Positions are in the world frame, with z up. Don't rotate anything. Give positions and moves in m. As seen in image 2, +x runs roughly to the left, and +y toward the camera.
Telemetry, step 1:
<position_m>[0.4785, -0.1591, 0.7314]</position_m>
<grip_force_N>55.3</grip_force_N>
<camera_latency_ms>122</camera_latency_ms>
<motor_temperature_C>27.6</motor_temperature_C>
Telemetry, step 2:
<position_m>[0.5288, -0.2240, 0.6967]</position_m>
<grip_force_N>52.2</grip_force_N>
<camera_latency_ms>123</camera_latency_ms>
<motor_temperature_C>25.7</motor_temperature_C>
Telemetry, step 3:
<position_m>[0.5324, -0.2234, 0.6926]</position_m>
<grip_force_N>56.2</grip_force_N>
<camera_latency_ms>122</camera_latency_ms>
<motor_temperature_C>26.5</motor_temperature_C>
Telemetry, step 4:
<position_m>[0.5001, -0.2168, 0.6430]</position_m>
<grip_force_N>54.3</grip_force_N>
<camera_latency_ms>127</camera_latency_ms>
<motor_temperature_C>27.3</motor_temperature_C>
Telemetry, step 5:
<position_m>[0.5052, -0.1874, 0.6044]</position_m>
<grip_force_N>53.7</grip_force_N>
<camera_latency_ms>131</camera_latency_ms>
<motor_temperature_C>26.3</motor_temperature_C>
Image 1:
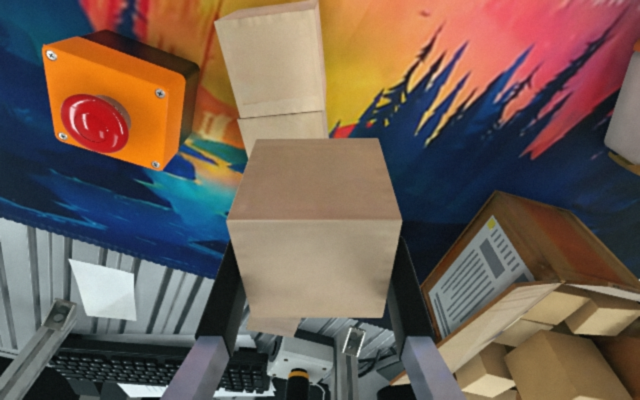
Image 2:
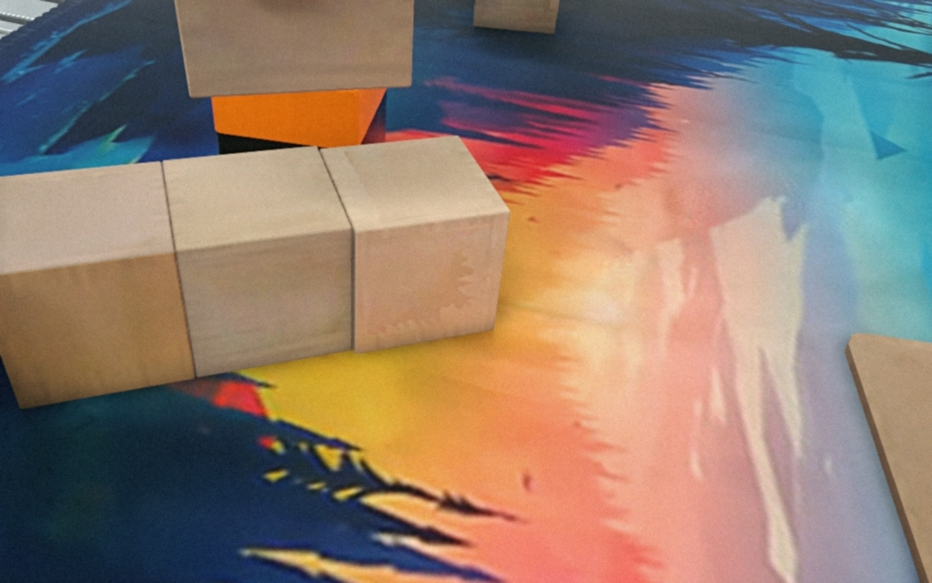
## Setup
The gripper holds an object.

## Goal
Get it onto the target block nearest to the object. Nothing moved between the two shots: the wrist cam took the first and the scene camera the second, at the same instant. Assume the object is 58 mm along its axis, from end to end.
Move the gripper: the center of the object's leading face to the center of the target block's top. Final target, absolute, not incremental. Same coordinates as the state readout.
[0.5242, -0.2102, 0.5395]
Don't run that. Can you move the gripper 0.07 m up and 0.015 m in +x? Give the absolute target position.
[0.5202, -0.1874, 0.6744]
